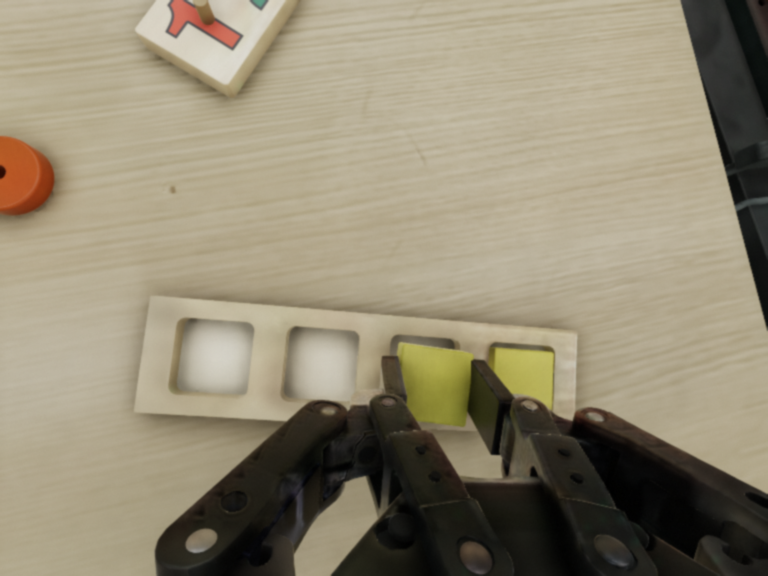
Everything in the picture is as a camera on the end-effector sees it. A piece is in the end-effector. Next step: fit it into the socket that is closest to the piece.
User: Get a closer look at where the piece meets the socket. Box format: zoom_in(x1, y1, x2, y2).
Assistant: zoom_in(340, 320, 480, 460)
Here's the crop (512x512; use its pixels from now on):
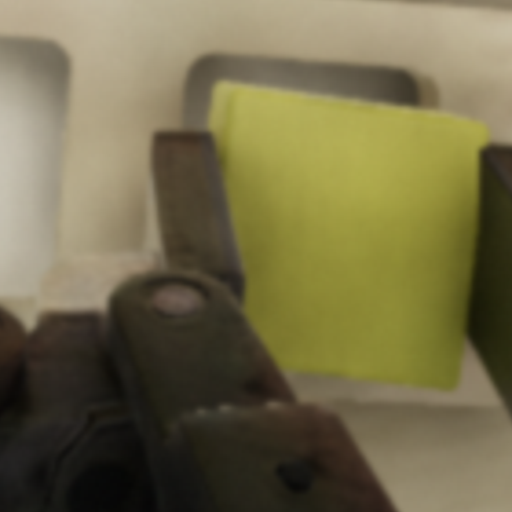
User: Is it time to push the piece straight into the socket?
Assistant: Not yet. Roll the piece 3° counterclockwise, as seen from its back end. Then slide it straight in.
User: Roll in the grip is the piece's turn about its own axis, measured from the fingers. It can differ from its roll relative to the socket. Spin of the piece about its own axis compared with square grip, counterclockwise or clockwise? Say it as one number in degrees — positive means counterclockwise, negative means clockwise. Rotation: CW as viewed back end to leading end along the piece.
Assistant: -6
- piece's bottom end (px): [317, 218]
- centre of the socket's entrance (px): [305, 193]
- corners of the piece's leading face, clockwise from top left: [213, 79], [450, 113], [421, 357], [179, 326]
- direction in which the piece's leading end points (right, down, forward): [-0.09, 0.09, 0.99]
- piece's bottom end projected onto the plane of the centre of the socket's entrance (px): [293, 202]
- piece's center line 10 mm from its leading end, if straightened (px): [335, 230]
